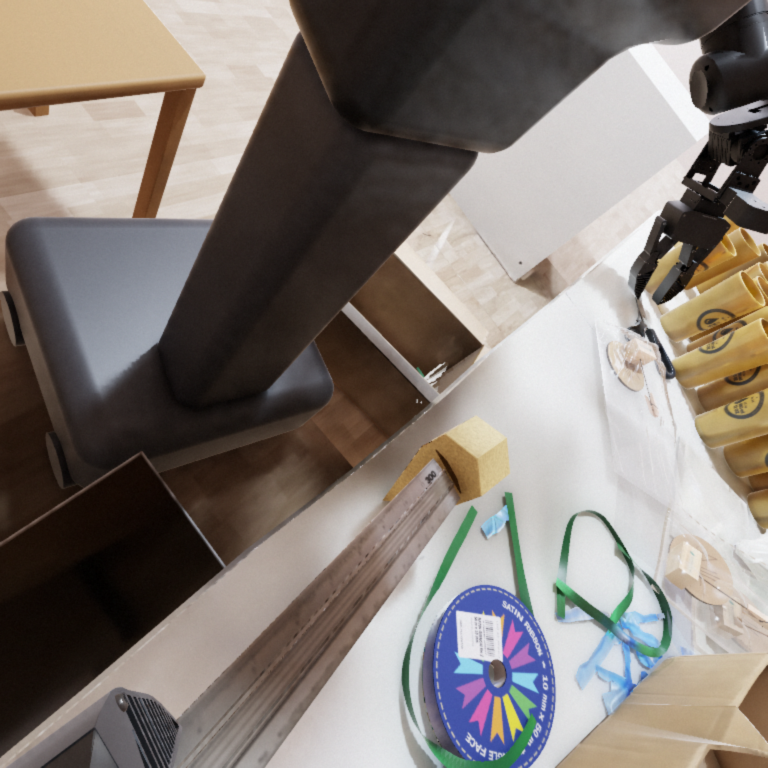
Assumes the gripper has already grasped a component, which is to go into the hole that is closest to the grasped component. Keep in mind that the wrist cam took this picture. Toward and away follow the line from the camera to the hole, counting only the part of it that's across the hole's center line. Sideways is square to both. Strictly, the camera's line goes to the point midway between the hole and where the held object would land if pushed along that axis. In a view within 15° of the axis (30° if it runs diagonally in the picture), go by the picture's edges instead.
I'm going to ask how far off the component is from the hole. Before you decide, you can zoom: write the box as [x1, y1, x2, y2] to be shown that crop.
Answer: [260, 380, 500, 620]
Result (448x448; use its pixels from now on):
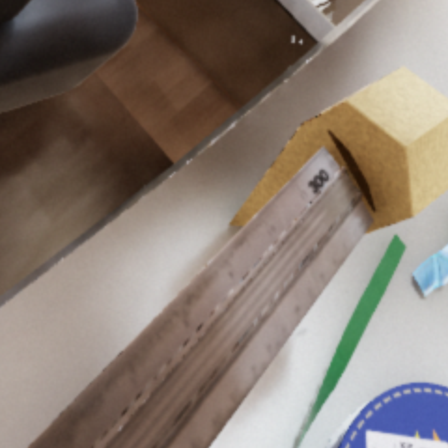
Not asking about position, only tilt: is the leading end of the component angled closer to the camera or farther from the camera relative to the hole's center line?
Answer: Farther
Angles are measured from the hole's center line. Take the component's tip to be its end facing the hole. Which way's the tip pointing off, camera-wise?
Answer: Away from the camera.
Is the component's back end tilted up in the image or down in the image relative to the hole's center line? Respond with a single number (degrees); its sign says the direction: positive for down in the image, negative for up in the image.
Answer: 8
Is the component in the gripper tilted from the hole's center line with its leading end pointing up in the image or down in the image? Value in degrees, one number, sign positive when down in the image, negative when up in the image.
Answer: -8
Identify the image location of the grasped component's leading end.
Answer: (350, 182)
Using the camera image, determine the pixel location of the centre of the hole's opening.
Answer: (354, 169)
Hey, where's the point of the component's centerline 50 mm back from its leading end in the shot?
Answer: (293, 249)
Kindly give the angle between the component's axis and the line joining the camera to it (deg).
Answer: 33°
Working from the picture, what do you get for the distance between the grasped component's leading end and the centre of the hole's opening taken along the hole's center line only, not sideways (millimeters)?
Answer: 4.7 mm
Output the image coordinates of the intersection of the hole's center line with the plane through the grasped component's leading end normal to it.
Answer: (346, 174)
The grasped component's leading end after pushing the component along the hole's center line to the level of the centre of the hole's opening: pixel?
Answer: (358, 177)
